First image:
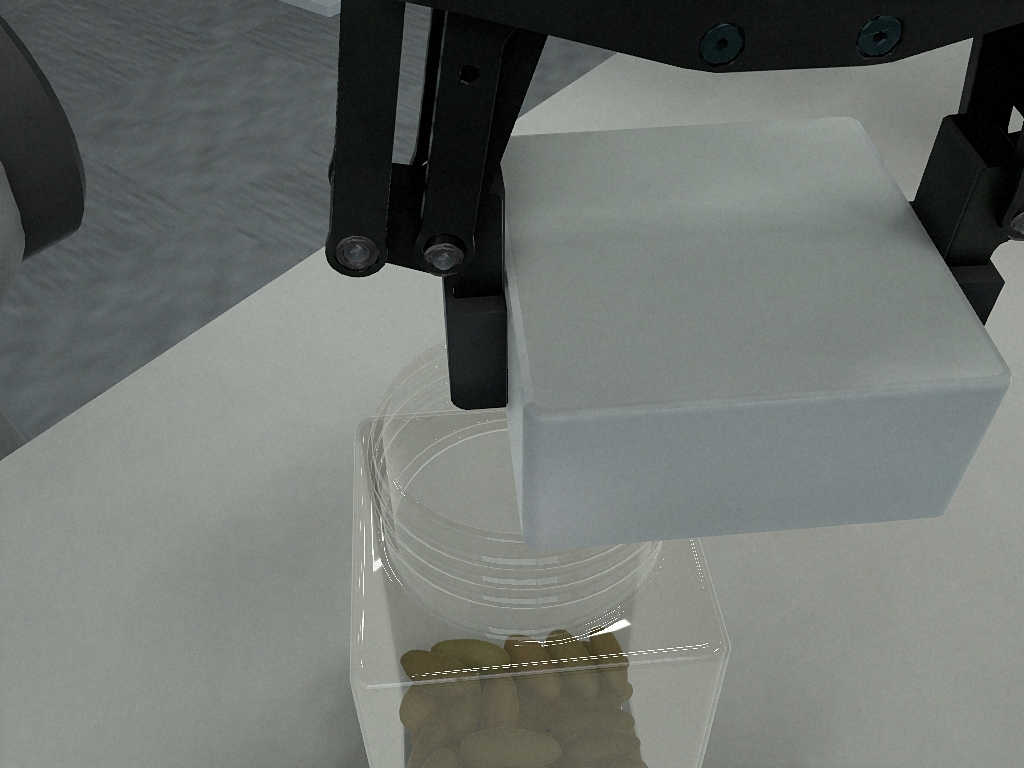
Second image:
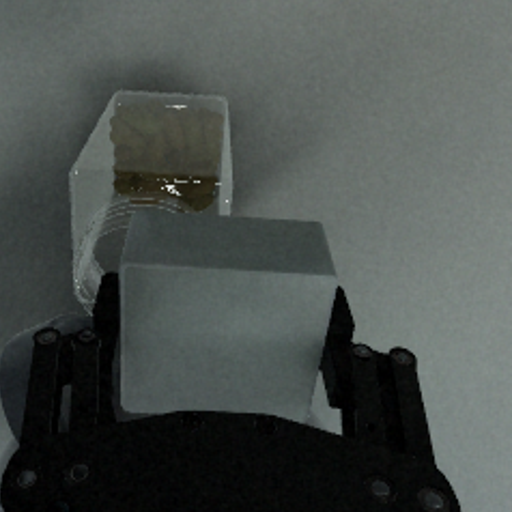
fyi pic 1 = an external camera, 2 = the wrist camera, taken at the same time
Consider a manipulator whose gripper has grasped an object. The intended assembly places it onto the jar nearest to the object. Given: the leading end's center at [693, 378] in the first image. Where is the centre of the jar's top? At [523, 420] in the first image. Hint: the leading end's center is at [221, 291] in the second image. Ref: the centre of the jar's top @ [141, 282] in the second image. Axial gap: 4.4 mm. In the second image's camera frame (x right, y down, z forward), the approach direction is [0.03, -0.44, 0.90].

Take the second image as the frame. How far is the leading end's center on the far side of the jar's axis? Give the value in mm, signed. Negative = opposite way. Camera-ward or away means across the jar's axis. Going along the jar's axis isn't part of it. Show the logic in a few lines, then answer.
The second image: leading end at [221, 291], jar at [141, 282]
The first image: leading end at [693, 378], jar at [523, 420]
Let g be the gap along the axis, d the offset away from the second image's camera, and s the offset to the right in the second image
s ≈ 25.8 mm
In the second image it looks -2.0 mm out along the axis: 0.58 g + 0.81 d - 0.09 s = -2.0
In the first image it looks 6.2 mm out along the axis: 0.71 g - 0.7 d + 0.05 s = 6.2
Solving: g = 4.3 mm, d = -2.7 mm
Final answer: -2.7
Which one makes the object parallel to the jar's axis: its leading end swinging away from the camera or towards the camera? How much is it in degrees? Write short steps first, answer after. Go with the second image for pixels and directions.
If it were straight, the object would be seen about 36° from end-on
It's seen about 40° from end-on
Its tail end leans 40 - 36 = 4° away from the camera, so its leading end points towards the camera
Final answer: Away, 4 degrees
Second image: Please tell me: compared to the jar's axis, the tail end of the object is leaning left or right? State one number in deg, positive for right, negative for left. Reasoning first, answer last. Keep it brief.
Leading end at [221, 291]
20 mm back along its center line: [221, 335]
If it were straight, that would be at [221, 332]
The difference has a component of 0.3 px right
At about 3.46 px/mm, that's 0.3 / 3.46 = 0.1 mm
Its tail end leans asin(0.1 / 20) = 0° that way
Final answer: 0
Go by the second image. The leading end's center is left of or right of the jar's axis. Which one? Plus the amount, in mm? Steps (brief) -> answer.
Leading end at [221, 291], jar at [141, 282]
Gap along the axis ≈ 4.4 mm
Pushed straight on, it lands at [221, 283]
Its miss has a component of 78.9 px right
Scale that way ≈ 3.06 px/mm
Offset = 78.9 / 3.06 = 25.8 mm
Final answer: Right, 25.8 mm
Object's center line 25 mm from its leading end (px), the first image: [717, 247]
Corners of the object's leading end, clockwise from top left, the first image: [487, 268], [821, 246], [953, 517], [523, 554]
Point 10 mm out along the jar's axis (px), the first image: [523, 371]
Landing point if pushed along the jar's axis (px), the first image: [690, 399]
